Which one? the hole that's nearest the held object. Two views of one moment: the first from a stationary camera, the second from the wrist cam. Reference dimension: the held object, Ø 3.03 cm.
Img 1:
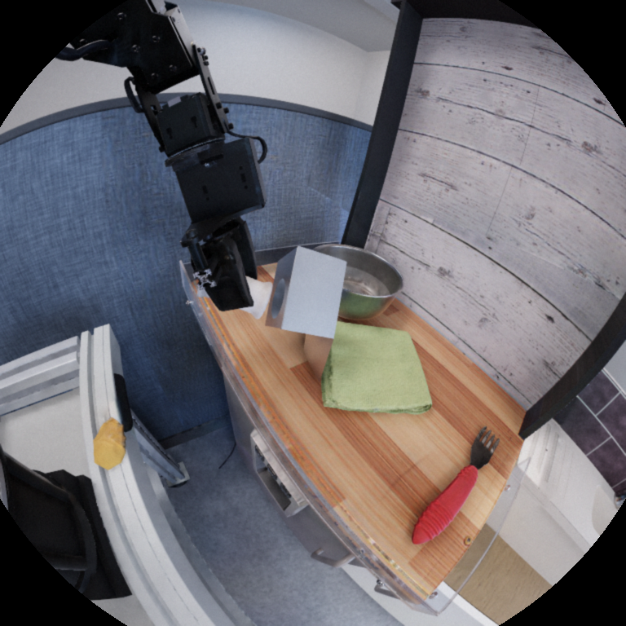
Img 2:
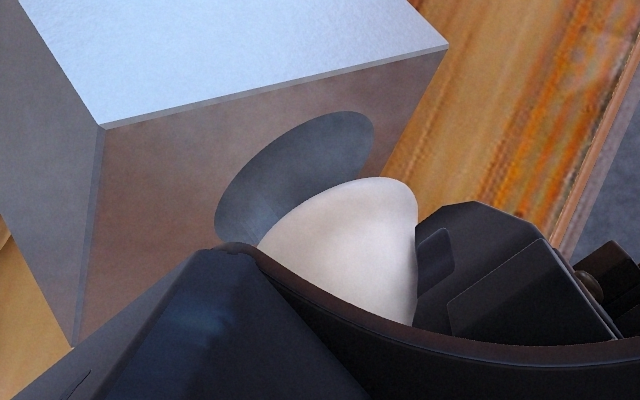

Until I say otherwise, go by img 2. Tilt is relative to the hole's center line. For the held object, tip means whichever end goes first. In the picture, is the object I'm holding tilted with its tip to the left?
No
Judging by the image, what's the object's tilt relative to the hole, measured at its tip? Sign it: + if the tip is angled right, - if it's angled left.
6.8°
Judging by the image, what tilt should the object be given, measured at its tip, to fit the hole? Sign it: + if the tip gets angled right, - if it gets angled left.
-6.8°
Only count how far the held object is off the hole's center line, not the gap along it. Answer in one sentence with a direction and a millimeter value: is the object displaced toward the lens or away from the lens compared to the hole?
It is displaced 6.8 mm away from the lens.
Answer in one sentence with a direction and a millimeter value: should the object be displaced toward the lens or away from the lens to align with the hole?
It should be displaced 6.8 mm toward the lens.
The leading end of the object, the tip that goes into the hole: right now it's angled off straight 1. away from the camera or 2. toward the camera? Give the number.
1
